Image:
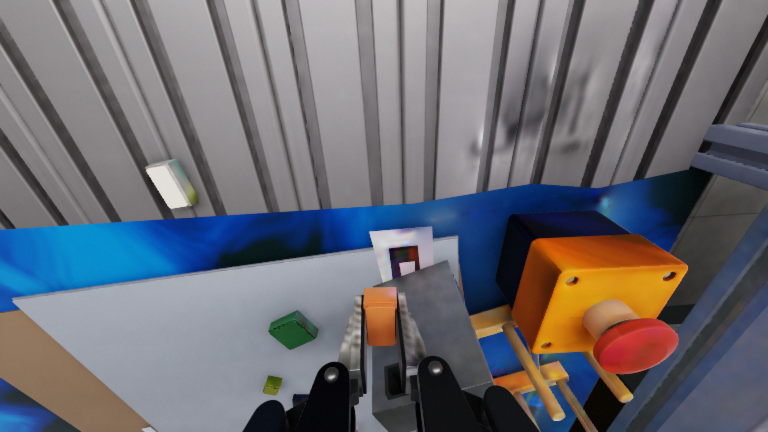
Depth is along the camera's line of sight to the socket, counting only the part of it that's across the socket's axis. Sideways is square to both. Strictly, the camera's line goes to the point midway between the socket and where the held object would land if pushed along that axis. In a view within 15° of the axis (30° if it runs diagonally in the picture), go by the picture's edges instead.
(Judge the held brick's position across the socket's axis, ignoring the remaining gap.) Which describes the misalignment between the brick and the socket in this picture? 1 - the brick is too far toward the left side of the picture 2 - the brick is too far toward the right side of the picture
2
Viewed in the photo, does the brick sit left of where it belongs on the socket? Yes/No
No
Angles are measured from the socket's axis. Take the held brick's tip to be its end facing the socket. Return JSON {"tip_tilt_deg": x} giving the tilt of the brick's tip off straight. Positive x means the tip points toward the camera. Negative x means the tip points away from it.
{"tip_tilt_deg": -13.6}
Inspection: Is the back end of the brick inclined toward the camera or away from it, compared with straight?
The back end is inclined 13.6° toward the camera.
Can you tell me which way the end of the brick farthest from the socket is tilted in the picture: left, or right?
Right
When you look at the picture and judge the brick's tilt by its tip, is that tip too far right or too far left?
The tip is too far left.
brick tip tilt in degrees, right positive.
-18.7
